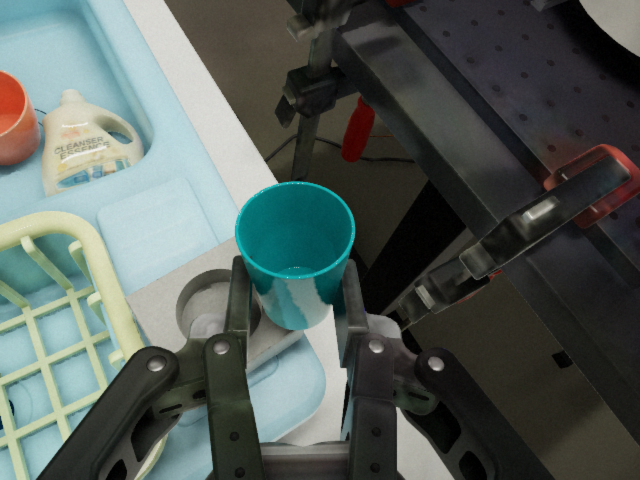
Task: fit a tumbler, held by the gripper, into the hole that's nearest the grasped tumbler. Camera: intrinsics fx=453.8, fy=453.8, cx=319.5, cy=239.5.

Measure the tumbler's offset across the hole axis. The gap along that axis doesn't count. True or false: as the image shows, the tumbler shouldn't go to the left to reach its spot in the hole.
False
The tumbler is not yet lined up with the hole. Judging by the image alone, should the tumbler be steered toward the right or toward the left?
Toward the left
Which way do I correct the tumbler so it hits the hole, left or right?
left
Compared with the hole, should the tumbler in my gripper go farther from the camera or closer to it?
It should go closer to the camera.
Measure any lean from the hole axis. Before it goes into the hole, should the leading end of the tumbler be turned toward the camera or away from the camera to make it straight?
away
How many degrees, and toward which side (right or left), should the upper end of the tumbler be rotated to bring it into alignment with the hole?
6° to the right
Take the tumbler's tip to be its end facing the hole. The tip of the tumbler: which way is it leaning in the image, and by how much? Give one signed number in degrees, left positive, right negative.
-6°
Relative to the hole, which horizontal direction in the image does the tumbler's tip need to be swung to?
Left
